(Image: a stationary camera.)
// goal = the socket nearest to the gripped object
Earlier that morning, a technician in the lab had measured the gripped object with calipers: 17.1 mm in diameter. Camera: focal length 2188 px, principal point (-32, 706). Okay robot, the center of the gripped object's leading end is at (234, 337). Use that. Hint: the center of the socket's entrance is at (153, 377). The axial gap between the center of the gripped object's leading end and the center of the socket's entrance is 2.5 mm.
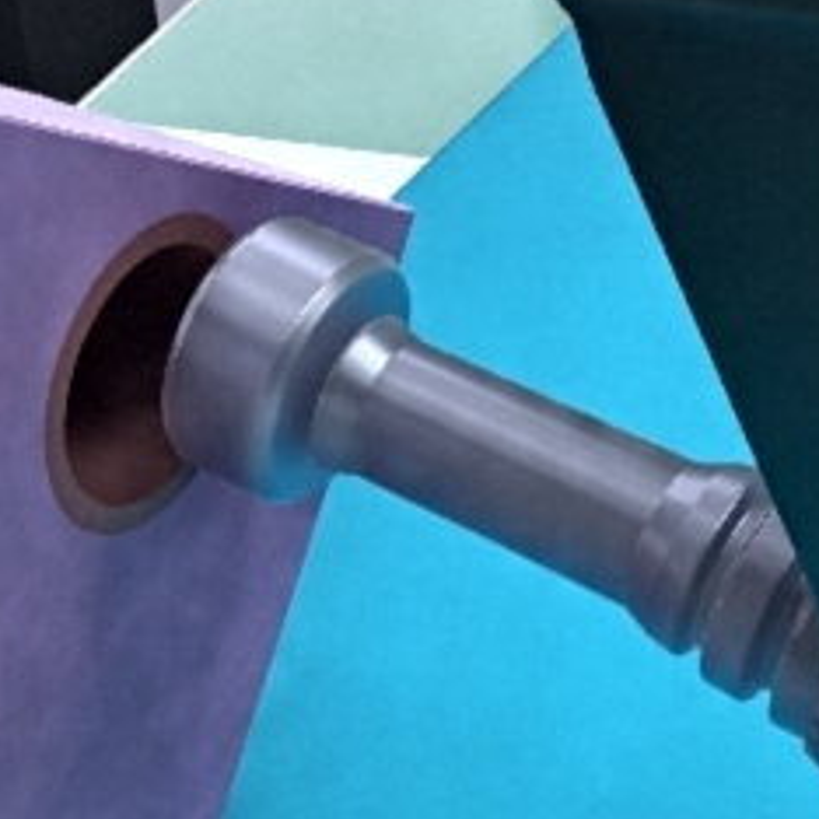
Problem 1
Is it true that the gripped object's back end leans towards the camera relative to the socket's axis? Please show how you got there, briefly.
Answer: If it were straight, the gripped object would be seen about 59° from end-on
It's seen about 64° from end-on
Its back end leans 64 - 59 = 5° away from the camera, so its leading end points towards the camera
Answer: No
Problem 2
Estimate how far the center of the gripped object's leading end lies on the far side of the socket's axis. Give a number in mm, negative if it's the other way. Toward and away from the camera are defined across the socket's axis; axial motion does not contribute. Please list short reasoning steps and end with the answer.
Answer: Leading end at (234, 337), socket at (153, 377)
Gap along the axis ≈ 2.5 mm
Pushed straight in, it lands at (204, 326)
Its miss has a component of 30.1 px away from the camera
Scale that way ≈ 8.22 px/mm
Offset = 30.1 / 8.22 = 3.7 mm
Answer: 3.7
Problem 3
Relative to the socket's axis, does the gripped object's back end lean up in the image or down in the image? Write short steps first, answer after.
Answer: Leading end at (234, 337)
30 mm back along its center line: (648, 529)
If it were straight, that would be at (652, 486)
The difference has a component of 40.9 px down in the image
At about 17.45 px/mm, that's 40.9 / 17.45 = 2.3 mm
Its back end leans asin(2.3 / 30) = 4° that way, so its leading end points up in the image
Answer: Down
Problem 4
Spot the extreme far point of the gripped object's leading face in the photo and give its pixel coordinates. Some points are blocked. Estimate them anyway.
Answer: (286, 357)
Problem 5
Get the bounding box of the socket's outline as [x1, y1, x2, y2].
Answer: [64, 242, 235, 507]
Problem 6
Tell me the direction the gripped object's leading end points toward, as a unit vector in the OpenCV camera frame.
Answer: [-0.76, -0.46, 0.47]
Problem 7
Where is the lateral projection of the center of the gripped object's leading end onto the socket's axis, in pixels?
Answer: (183, 389)
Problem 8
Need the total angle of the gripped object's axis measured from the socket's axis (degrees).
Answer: 7
